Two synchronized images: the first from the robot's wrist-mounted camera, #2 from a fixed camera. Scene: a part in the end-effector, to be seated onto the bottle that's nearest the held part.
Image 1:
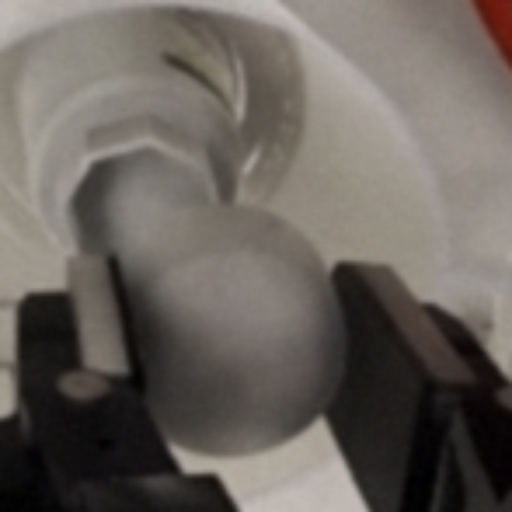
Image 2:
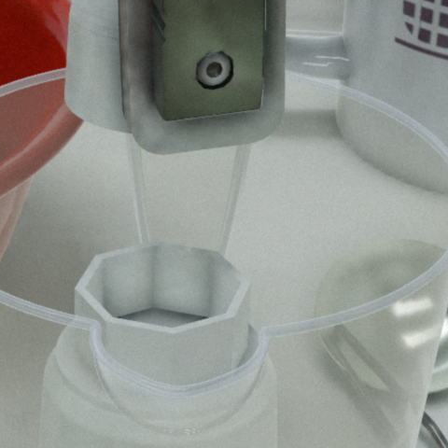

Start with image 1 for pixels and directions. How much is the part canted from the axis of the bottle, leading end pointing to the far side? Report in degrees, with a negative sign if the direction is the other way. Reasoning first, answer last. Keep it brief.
Leading end at (214, 315)
10 mm back along its center line: (227, 347)
If it were straight, that would be at (222, 351)
The difference has a component of 3.2 px to the near side
At about 6.84 px/mm, that's 3.2 / 6.84 = 0.5 mm
Its back end leans asin(0.5 / 10) = 3° that way, so its leading end points to the far side
Answer: 3
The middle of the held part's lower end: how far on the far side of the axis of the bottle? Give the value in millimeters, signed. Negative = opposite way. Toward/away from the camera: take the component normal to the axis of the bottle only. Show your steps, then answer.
Image 1: leading end at (214, 315), bottle at (139, 216)
Image 2: leading end at (174, 89), bottle at (163, 285)
Let g be the gap along the axis, d the offset away from image 1's camera, and s the offset to the right in image 1
s ≈ 8.4 mm
In image 1 it looks 14.4 mm out along the axis: 0.39 g + 0.92 d - 0.05 s = 14.4
In image 2 it looks 28.4 mm out along the axis: 0.85 g + 0.21 d + 0.48 s = 28.4
Solving: g = 27.6 mm, d = 4.4 mm
Answer: 4.4
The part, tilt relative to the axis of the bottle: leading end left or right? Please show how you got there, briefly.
Leading end at (214, 315)
10 mm back along its center line: (227, 347)
If it were straight, that would be at (222, 351)
The difference has a component of 6.0 px right
At about 7.94 px/mm, that's 6.0 / 7.94 = 0.8 mm
Its back end leans asin(0.8 / 10) = 5° that way, so its leading end points left
Answer: left
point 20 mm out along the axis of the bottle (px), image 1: (145, 272)
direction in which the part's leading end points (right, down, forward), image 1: [0.01, -0.35, 0.94]
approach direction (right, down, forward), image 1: [0.07, -0.41, 0.91]
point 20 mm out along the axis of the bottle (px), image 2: (167, 166)
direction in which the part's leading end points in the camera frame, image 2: [0.05, 0.85, 0.53]
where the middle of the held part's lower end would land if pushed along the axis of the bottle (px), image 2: (169, 253)
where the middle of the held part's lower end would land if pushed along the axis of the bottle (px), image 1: (197, 234)
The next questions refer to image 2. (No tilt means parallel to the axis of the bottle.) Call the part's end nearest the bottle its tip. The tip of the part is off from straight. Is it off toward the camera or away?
toward
